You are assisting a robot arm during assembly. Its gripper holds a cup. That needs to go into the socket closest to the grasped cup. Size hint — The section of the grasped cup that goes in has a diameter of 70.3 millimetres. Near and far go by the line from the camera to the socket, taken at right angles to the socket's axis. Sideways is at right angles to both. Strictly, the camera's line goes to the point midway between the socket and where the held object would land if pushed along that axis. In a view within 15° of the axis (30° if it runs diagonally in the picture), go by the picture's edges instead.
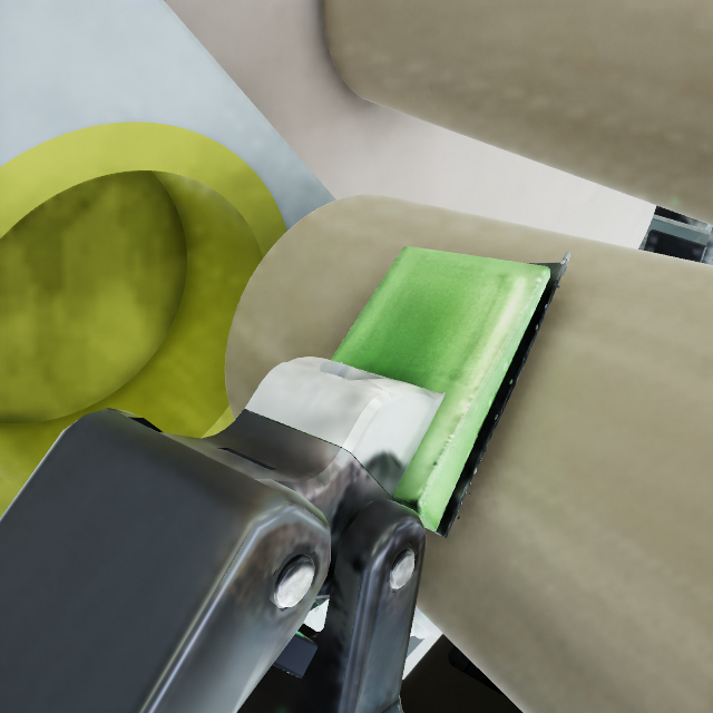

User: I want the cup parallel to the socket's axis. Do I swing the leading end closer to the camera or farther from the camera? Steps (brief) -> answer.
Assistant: If it were straight, the cup would be seen about 54° from end-on
It's seen about 48° from end-on
Its back end leans 54 - 48 = 6° closer to the camera, so its leading end points farther from the camera
Final answer: Closer

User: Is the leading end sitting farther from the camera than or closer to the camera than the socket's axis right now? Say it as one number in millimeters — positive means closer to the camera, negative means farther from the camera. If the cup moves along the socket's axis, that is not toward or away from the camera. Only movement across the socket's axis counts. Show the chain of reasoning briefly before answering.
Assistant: Leading end at [341, 333], socket at [135, 343]
Gap along the axis ≈ 18.7 mm
Pushed straight in, it lands at [287, 304]
Its miss has a component of 106.9 px farther from the camera
Scale that way ≈ 3.16 px/mm
Offset = 106.9 / 3.16 = 33.8 mm
Final answer: -33.8
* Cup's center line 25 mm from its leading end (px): [418, 374]
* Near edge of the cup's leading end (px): [251, 266]
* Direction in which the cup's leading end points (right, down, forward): [-0.67, -0.37, 0.64]
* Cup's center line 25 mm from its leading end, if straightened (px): [424, 377]
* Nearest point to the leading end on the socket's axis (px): [189, 381]
